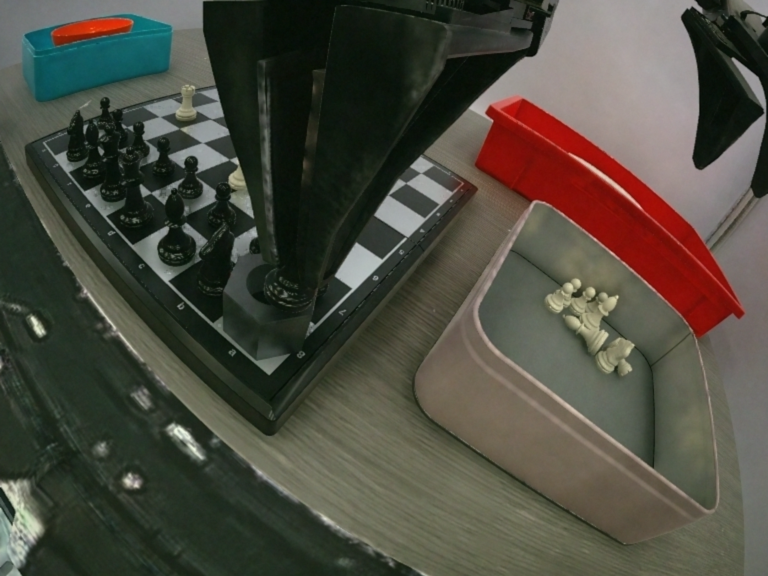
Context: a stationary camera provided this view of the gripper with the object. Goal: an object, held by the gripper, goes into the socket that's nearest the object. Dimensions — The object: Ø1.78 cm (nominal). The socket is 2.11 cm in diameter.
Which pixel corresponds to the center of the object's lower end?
[287, 295]
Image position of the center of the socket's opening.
[273, 283]
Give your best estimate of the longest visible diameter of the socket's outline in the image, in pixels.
55 px
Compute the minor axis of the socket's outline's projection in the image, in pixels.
41 px
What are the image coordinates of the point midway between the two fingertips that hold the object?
[317, 252]
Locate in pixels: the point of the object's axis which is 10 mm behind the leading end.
[295, 273]
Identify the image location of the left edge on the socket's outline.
[246, 278]
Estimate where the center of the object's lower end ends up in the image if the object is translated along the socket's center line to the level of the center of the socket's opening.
[284, 307]
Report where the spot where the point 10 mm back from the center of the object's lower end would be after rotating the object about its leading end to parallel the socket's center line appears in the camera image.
[292, 275]
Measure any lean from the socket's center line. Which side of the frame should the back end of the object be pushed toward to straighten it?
Left
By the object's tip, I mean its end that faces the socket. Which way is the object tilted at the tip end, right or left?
Left
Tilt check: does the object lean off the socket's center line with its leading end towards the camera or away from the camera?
towards
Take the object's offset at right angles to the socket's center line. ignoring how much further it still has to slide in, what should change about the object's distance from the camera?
make it farther
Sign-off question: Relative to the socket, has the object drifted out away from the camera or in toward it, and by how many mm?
In toward the camera, 10 mm
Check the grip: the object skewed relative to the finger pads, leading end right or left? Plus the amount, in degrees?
left, 7.0°
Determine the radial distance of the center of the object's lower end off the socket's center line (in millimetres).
12 mm
